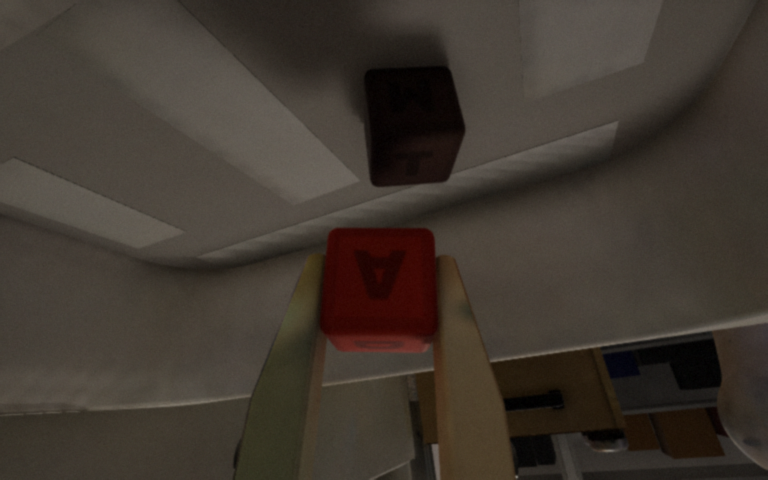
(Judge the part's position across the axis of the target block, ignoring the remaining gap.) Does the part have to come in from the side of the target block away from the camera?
Yes
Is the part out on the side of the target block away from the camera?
Yes
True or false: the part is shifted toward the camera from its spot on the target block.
False
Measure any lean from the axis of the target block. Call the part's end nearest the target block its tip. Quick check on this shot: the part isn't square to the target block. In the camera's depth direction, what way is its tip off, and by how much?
Away from the camera, 2°
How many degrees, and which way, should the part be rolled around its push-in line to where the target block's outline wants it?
4° clockwise.
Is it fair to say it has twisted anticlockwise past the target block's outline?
Yes
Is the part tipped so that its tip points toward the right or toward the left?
Its tip points toward the right.
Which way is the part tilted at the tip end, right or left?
Right
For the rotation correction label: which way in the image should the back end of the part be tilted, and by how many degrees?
Right, 7°
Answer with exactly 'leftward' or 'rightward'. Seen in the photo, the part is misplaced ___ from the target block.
leftward
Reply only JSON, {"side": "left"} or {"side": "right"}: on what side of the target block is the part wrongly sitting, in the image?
{"side": "left"}
